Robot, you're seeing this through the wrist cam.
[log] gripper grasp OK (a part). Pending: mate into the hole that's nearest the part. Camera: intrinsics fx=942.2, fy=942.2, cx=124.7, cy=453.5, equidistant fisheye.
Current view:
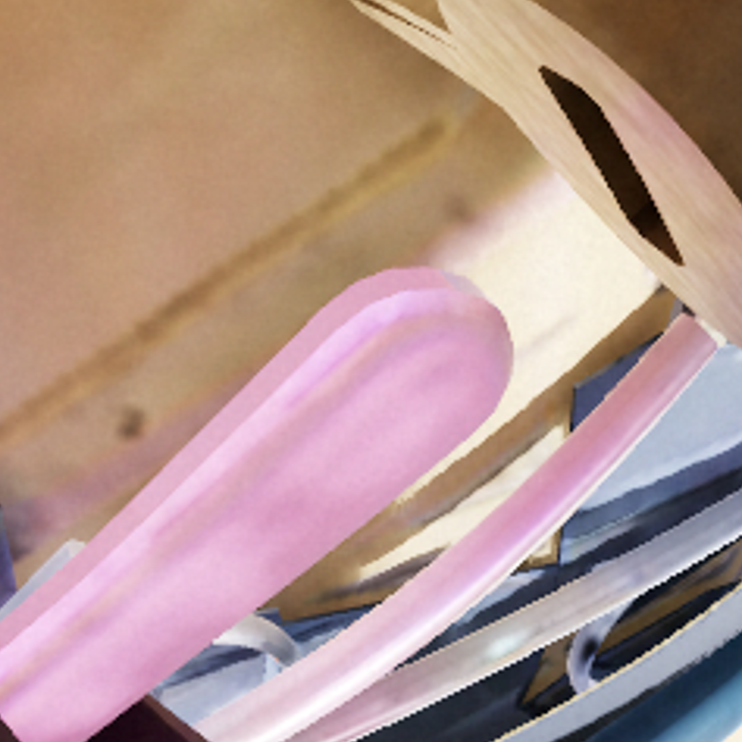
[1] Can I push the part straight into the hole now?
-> No. Shift the part 2.9 mm toward the viewer. Then guide it straight in.
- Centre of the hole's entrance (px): (618, 172)
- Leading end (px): (494, 301)
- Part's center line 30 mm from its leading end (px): (69, 669)
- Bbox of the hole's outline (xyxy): [539, 64, 685, 267]
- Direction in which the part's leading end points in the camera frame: [0.68, -0.64, -0.36]
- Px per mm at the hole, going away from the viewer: 5.0
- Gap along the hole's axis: 8.1 mm
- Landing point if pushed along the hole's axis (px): (613, 187)
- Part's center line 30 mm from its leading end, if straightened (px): (71, 675)
